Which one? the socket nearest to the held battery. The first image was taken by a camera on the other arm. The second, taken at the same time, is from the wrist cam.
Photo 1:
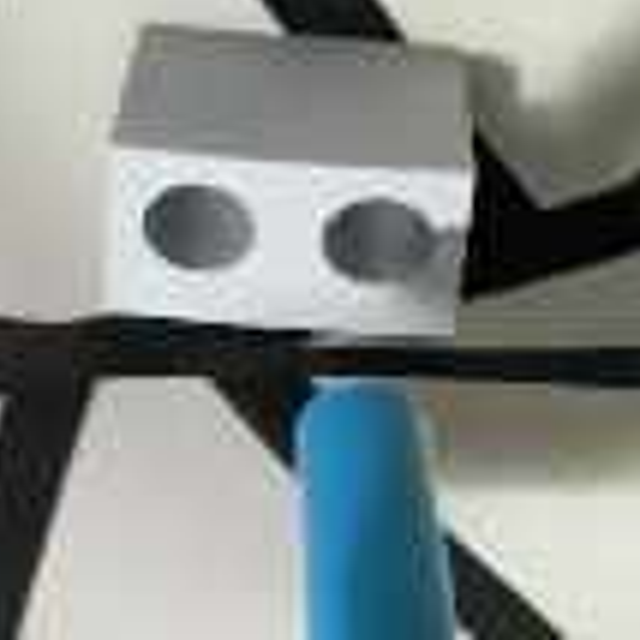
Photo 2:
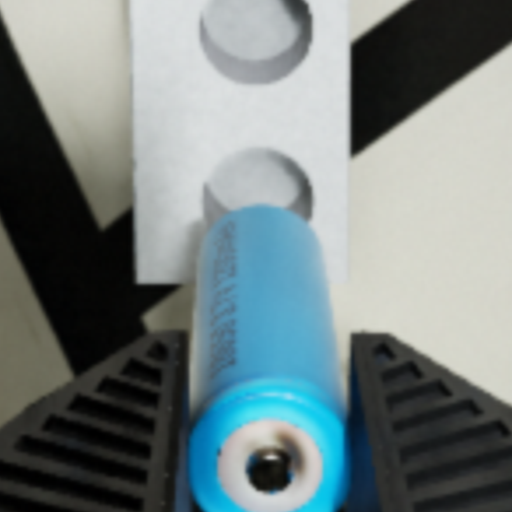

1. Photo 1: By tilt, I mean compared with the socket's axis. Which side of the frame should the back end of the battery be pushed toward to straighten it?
Left

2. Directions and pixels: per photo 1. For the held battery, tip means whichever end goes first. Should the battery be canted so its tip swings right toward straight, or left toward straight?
Right

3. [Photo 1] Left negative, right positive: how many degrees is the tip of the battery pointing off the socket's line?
-3°

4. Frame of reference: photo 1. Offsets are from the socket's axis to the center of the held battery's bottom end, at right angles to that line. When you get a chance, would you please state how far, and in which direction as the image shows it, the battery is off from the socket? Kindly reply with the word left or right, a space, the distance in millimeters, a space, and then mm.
left 2.8 mm

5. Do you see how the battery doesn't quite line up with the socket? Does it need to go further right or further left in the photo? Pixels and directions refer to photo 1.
It needs to go further right.
